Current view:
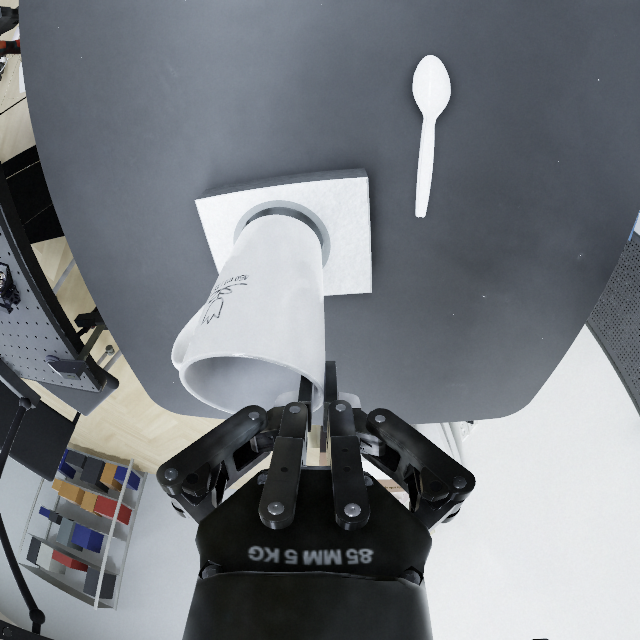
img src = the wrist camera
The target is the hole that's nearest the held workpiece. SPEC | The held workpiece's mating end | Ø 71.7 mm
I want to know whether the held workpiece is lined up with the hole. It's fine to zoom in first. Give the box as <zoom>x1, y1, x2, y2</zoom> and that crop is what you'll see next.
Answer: <zoom>160, 170, 470, 480</zoom>
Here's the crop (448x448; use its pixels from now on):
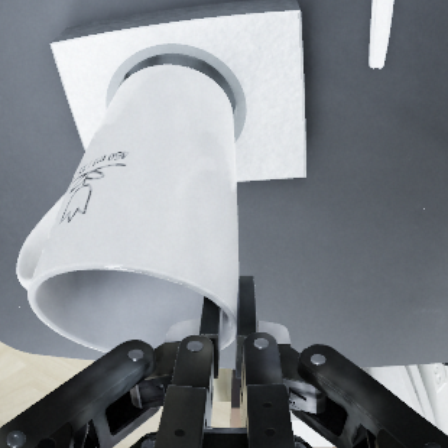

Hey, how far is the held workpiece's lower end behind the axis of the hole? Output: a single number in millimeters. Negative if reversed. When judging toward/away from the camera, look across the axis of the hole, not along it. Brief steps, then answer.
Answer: Leading end at [172, 114], hole at [175, 110]
Gap along the axis ≈ 12.1 mm
Pushed straight in, it lands at [175, 104]
Its miss has a component of 5.8 px toward the viewer
Scale that way ≈ 1.46 px/mm
Offset = 5.8 / 1.46 = 4.0 mm
So: -4.0

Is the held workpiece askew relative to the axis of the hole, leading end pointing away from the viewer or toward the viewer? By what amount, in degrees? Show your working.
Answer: If it were straight, the held workpiece would be seen about 30° from end-on
It's seen about 40° from end-on
Its tail end leans 40 - 30 = 10° away from the viewer, so its leading end points toward the viewer
So: 10 deg toward

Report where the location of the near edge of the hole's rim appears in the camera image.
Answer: [190, 55]

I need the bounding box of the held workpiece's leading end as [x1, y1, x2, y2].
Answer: [114, 63, 232, 157]

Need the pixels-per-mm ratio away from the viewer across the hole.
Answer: 1.5

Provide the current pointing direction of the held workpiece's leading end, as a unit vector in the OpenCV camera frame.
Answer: [0.04, -0.78, 0.62]

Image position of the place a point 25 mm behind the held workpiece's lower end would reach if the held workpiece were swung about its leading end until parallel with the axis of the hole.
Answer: [166, 137]
